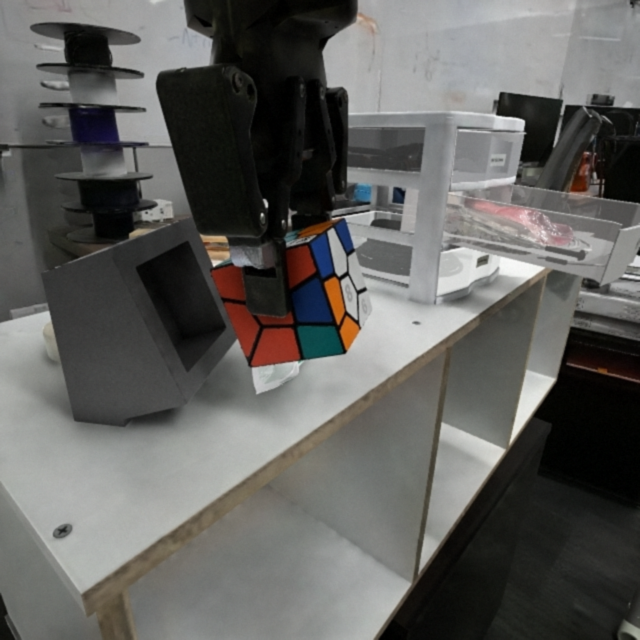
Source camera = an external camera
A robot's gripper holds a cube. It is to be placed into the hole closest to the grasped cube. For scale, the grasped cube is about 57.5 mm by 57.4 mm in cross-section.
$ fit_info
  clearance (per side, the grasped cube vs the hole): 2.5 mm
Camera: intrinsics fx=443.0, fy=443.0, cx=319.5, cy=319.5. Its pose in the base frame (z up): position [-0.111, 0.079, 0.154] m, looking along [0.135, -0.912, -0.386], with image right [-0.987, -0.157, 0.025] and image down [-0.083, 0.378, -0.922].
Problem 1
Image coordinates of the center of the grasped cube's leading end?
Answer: (254, 301)
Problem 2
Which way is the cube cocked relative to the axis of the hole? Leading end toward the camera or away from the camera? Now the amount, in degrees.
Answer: 10° away
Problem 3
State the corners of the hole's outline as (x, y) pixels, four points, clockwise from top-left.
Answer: (135, 267), (188, 240), (226, 327), (187, 373)
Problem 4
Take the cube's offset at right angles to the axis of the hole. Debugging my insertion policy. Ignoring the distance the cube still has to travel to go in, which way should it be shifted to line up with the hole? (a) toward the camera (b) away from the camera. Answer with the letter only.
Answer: a
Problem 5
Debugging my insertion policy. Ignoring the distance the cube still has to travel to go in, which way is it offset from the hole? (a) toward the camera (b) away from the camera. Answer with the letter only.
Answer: b
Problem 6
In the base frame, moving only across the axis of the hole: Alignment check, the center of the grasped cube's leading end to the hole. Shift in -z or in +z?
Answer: +z
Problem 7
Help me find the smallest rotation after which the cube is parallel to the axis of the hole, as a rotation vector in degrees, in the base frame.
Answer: [4, 0, 10]
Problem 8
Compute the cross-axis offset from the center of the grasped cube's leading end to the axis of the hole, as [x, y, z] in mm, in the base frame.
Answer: [3.7, 0.1, 9.9]
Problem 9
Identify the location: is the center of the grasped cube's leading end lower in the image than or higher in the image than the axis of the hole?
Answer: lower
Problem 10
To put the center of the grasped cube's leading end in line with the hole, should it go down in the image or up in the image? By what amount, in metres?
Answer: 0.010 m up
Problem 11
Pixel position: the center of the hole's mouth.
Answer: (187, 302)
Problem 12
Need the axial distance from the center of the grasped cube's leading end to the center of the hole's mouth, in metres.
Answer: 0.039
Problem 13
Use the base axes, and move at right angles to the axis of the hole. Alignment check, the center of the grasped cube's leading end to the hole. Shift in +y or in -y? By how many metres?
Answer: 0.000 m
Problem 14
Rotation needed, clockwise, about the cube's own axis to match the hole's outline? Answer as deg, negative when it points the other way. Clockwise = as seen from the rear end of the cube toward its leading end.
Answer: -1
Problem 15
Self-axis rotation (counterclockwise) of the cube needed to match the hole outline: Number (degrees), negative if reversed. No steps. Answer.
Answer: 1
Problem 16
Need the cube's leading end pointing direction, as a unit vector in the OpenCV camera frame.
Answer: [-0.89, 0.17, 0.42]
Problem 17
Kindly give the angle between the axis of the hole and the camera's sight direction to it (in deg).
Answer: 59
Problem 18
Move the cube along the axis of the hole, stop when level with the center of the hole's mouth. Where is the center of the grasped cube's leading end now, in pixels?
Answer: (195, 318)
